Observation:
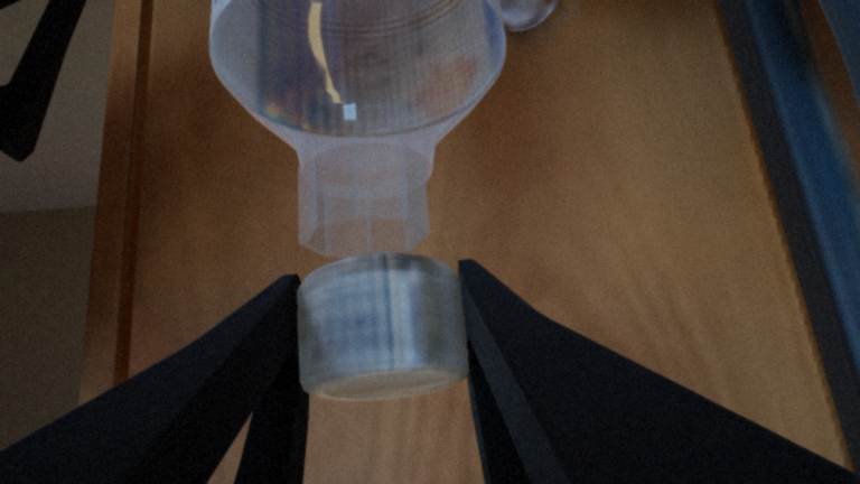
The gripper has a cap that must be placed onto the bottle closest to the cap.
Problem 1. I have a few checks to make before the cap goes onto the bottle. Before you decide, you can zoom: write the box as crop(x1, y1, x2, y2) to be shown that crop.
crop(270, 170, 560, 460)
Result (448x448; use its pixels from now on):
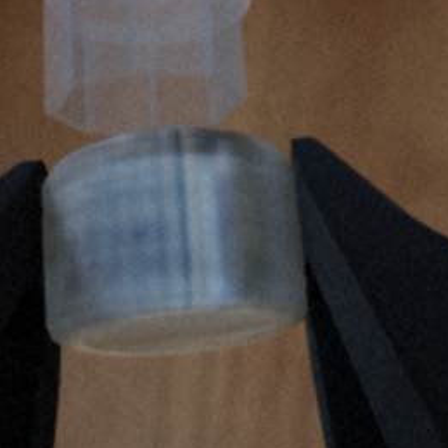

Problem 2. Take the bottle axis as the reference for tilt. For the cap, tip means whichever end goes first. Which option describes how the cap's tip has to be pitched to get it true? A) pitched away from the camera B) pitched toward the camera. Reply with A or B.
B

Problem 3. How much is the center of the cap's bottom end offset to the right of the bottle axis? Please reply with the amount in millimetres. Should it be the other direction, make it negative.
2.4

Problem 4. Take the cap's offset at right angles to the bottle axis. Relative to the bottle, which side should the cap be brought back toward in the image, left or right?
Left

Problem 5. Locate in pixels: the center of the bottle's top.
(146, 106)

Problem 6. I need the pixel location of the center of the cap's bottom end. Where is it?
(169, 168)

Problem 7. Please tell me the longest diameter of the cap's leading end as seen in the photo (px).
232

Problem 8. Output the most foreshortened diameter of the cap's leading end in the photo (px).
80

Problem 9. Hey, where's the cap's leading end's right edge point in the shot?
(283, 160)

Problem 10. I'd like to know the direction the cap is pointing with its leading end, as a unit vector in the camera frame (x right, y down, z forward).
[-0.09, -0.92, 0.39]

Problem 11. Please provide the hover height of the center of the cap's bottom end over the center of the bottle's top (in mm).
7.8

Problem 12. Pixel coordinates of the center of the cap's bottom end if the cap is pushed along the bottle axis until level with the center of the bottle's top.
(166, 105)

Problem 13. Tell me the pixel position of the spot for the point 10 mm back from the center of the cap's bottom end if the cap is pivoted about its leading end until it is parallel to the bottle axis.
(173, 253)

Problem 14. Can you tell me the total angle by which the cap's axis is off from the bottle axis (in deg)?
4
